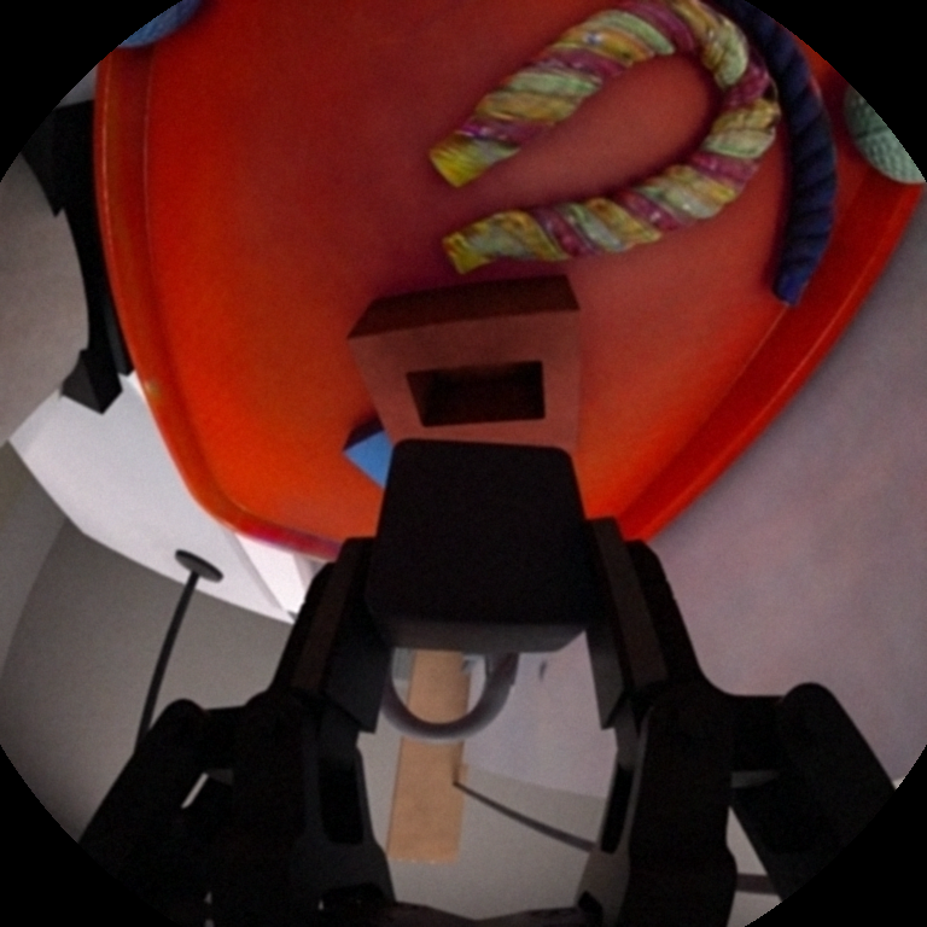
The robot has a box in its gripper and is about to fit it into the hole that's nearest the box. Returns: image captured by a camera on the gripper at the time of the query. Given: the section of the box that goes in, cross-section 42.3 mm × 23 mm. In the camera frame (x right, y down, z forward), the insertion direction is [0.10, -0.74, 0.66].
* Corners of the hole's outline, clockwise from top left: (403, 372), (542, 359), (545, 419), (423, 427)
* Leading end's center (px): (479, 471)
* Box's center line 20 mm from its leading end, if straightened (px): (472, 540)
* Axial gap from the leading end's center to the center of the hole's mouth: 33.7 mm

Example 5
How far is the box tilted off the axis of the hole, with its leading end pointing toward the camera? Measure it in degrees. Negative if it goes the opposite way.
-1
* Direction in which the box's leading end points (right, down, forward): [0.01, -0.74, 0.68]

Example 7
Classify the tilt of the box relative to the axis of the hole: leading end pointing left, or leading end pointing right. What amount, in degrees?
Left, 5 deg

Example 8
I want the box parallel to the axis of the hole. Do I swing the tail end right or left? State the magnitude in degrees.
Left, 5 deg
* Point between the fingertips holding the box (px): (482, 576)

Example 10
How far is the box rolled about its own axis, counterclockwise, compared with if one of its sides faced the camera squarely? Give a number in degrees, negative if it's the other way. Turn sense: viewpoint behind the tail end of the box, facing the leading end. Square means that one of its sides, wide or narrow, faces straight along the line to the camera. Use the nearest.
-7

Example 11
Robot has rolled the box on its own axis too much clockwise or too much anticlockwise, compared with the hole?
clockwise

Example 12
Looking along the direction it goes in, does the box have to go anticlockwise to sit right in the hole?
Yes

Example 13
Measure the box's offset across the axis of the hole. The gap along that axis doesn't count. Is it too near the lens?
Yes

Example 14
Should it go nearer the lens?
No
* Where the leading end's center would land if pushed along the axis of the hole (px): (486, 391)

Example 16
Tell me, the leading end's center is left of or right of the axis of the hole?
Right

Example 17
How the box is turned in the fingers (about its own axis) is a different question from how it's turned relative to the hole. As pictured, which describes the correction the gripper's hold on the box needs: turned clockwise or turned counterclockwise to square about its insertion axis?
It needs to be turned counterclockwise.

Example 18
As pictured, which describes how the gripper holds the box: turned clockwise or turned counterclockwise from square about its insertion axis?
It's held turned clockwise from square.
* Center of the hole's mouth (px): (477, 396)
